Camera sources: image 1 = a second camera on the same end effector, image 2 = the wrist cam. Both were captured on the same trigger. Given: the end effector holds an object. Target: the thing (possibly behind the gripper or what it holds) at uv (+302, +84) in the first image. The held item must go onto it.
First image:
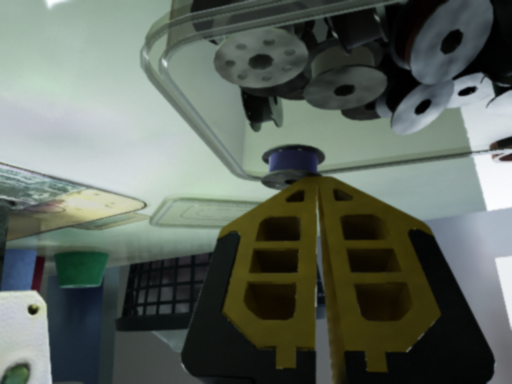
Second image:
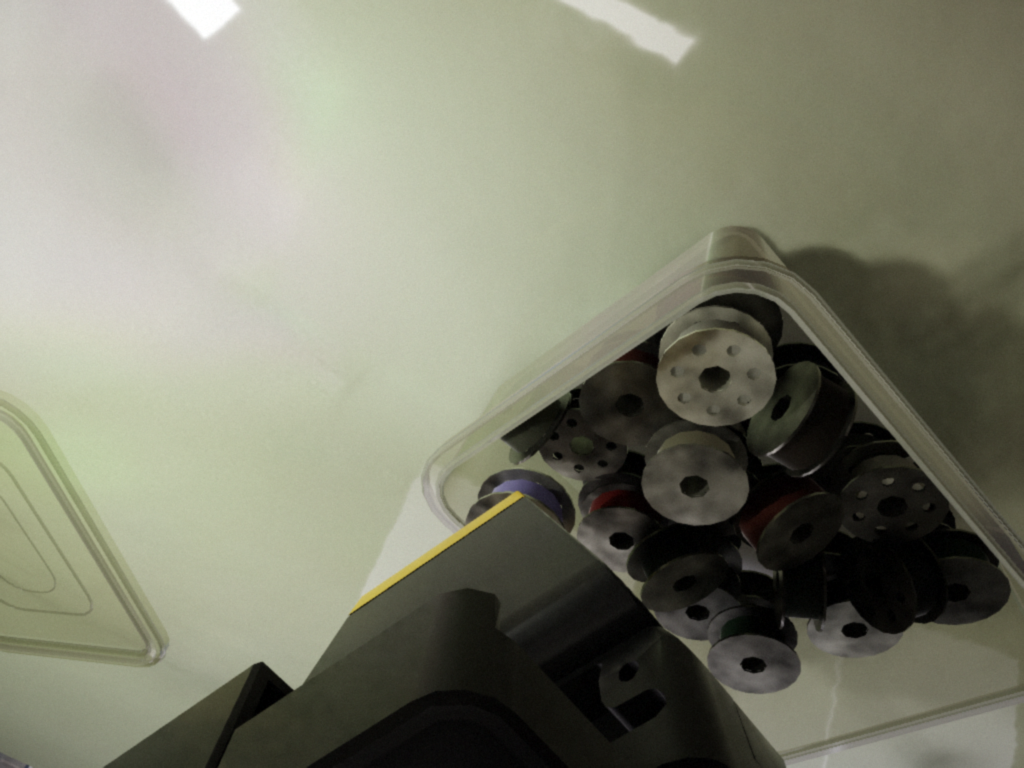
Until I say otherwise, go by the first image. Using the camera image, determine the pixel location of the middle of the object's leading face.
[293, 156]
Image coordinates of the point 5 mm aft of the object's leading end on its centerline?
[293, 171]
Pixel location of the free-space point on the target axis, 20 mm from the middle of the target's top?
[308, 139]
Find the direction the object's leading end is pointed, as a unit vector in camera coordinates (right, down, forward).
[0.04, -0.96, 0.29]
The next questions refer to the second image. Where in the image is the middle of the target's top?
[581, 446]
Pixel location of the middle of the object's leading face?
[526, 508]
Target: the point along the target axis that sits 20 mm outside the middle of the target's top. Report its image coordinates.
[568, 505]
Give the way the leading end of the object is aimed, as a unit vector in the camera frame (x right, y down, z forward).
[0.26, -0.48, 0.84]
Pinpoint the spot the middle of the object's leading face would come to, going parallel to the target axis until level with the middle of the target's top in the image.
[545, 441]
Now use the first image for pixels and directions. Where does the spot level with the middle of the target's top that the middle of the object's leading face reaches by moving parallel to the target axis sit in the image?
[287, 96]
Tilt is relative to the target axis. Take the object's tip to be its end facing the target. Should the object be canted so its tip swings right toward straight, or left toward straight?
Left
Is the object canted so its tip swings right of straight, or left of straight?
Right
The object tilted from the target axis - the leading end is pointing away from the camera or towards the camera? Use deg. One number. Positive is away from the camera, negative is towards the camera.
0.9
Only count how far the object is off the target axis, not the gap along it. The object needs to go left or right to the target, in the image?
Right
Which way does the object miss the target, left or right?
left
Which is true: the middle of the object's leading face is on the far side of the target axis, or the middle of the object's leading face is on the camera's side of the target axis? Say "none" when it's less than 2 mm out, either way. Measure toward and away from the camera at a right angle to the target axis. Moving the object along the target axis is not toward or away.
Far side
